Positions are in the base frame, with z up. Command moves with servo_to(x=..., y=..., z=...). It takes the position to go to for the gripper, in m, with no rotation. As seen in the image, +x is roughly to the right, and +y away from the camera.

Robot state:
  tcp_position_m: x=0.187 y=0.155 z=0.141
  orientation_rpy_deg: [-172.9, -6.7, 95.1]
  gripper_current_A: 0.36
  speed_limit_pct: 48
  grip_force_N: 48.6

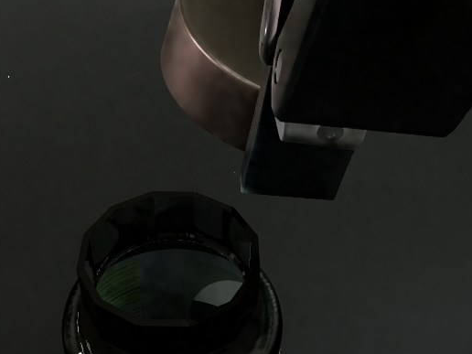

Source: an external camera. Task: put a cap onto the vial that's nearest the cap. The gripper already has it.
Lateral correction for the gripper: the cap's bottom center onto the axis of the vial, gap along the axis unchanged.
servo_to(x=0.165, y=0.127, z=0.141)
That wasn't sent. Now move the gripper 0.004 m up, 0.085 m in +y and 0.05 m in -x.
servo_to(x=0.137, y=0.240, z=0.145)
